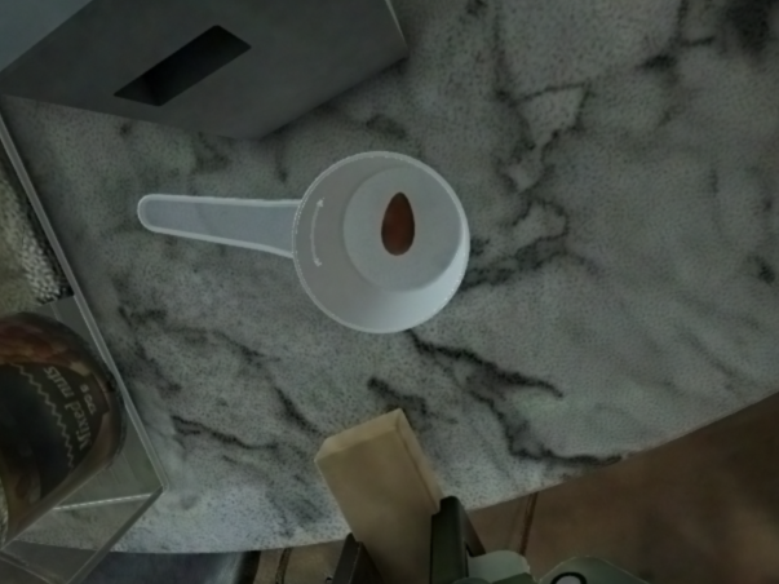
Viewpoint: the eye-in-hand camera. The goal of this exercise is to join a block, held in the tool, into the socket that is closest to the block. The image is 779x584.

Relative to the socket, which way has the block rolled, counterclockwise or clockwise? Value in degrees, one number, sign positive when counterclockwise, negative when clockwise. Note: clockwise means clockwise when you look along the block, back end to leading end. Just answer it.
-6
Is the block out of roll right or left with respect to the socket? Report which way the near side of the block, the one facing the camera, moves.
right
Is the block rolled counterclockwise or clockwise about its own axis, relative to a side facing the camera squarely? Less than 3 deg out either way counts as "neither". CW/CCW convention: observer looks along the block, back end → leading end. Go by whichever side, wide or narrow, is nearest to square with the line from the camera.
counterclockwise
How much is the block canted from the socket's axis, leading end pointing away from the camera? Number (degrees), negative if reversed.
6
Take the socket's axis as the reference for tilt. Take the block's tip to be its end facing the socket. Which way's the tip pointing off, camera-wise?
Away from the camera.
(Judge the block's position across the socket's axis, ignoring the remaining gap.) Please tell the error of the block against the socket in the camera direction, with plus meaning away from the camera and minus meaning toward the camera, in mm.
+10.2 mm
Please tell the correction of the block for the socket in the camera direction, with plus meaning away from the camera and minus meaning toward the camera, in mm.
-10.2 mm
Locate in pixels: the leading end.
(358, 432)
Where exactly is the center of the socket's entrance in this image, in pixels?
(184, 70)
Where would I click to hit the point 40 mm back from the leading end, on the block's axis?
(420, 556)
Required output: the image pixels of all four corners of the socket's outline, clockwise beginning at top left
(111, 95), (216, 23), (253, 47), (159, 107)
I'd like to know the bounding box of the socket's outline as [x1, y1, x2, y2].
[111, 23, 253, 107]
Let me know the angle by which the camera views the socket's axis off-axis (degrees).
68 deg
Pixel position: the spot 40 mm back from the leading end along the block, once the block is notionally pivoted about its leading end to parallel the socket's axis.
(414, 549)
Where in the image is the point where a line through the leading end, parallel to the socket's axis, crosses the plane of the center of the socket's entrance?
(192, 89)
